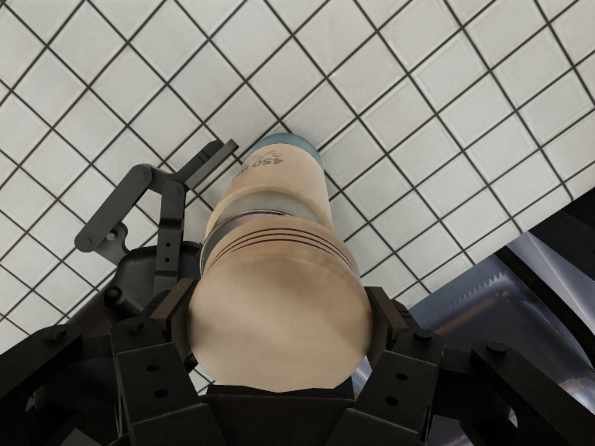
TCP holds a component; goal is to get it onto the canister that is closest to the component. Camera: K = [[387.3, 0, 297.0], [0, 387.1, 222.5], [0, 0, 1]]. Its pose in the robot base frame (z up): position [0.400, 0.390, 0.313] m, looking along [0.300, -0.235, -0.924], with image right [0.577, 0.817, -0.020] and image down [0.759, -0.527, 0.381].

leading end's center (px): (281, 287)
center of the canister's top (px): (264, 271)
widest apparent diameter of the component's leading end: 157 px
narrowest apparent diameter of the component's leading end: 134 px
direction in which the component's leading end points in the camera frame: [-0.02, -0.38, 0.92]
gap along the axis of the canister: 8.3 mm
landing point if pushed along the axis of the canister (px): (283, 277)

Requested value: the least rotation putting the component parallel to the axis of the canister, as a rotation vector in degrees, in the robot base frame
[2, -1, 0]

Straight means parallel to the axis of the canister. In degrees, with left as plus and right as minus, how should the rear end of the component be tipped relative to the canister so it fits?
+2°

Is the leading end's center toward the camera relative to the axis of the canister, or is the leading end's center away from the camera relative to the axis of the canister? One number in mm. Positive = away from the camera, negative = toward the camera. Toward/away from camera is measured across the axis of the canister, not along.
1.8

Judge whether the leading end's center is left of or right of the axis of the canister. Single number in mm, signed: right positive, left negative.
8.2

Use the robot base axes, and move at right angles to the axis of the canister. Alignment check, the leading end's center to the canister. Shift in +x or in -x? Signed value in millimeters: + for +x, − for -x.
-7.0

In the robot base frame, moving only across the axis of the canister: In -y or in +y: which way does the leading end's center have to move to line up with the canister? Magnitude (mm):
-y, 4.6 mm

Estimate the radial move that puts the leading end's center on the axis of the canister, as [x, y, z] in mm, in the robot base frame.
[-7.0, -4.6, 0.0]
